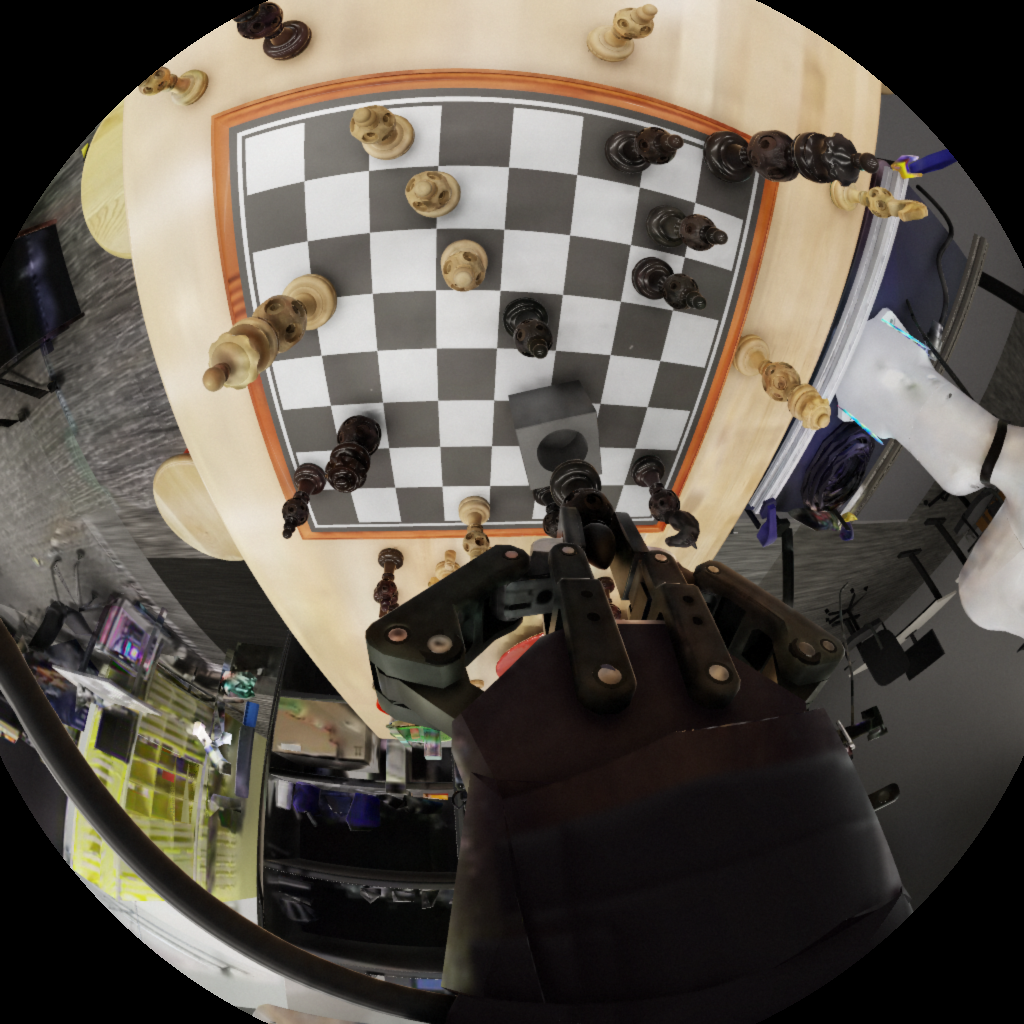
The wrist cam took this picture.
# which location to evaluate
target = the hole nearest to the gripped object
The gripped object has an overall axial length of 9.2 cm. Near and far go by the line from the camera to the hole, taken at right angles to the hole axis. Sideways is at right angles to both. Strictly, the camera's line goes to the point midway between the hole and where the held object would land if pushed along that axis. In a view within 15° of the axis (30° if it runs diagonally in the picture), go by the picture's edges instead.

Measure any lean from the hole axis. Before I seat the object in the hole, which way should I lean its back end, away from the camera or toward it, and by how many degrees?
Away from the camera, by 20 degrees.
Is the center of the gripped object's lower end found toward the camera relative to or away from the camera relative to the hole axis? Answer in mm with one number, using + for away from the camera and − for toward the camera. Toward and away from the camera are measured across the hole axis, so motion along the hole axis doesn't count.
0
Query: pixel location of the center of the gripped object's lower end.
(573, 482)
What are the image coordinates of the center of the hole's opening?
(562, 451)
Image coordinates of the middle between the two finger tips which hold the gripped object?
(592, 529)
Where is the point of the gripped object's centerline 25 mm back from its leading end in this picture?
(579, 499)
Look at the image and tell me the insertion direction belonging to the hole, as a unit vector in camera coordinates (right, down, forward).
[-0.10, -0.69, 0.71]
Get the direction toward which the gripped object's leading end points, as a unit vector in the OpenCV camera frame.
[0.02, -0.42, 0.91]
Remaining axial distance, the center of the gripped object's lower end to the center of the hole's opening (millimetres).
32 mm
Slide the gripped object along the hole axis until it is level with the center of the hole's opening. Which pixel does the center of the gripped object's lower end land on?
(563, 451)
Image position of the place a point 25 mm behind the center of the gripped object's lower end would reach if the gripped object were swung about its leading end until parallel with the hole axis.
(583, 512)
